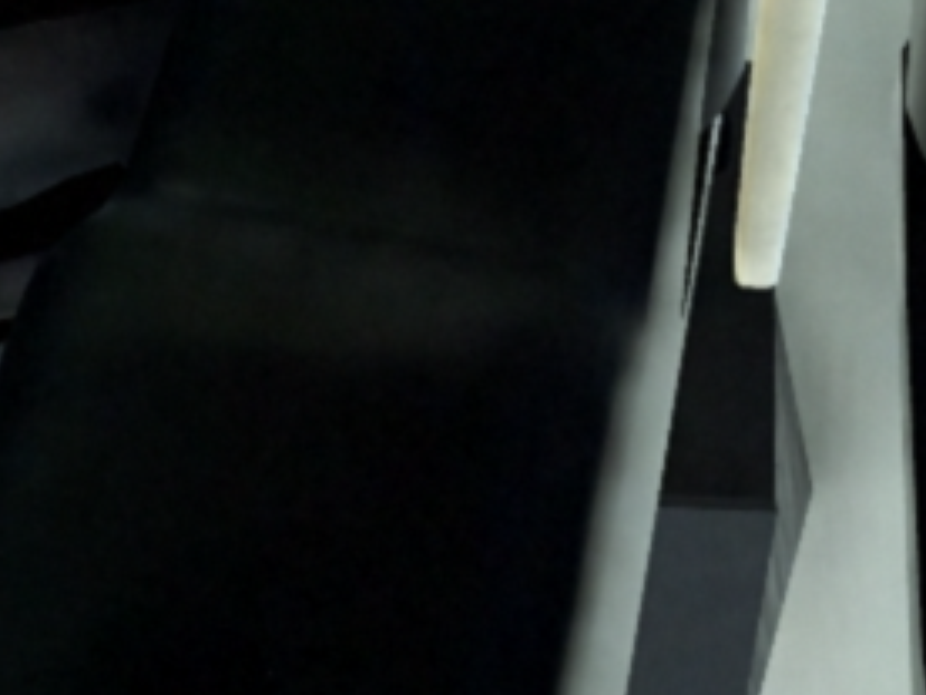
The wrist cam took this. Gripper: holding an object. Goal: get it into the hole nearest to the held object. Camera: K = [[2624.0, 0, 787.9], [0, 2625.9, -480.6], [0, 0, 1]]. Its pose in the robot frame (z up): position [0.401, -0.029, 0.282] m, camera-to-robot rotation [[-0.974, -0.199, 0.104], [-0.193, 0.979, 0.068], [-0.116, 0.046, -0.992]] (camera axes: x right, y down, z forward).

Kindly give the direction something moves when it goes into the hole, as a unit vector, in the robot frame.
[0.00, 0.84, -0.55]
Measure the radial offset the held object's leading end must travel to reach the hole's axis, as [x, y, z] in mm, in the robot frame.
[7.8, -10.2, -15.6]
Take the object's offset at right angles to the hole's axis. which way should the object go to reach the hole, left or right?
left
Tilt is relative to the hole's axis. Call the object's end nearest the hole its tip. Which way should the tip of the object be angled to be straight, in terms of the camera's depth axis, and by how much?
Toward the camera, 14°
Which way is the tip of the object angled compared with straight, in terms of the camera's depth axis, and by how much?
Away from the camera, 14°
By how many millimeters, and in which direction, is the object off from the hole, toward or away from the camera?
19 mm toward the camera
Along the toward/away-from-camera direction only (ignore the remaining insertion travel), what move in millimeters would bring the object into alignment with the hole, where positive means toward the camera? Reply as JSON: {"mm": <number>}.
{"mm": -19}
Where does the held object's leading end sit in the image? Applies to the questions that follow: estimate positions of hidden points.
[757, 252]
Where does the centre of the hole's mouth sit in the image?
[699, 139]
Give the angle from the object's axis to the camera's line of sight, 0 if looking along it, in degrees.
23 degrees
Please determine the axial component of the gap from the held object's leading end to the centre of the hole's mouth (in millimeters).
12 mm
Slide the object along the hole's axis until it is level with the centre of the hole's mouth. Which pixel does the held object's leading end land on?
[743, 350]
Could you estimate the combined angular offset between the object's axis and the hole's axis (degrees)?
14 degrees
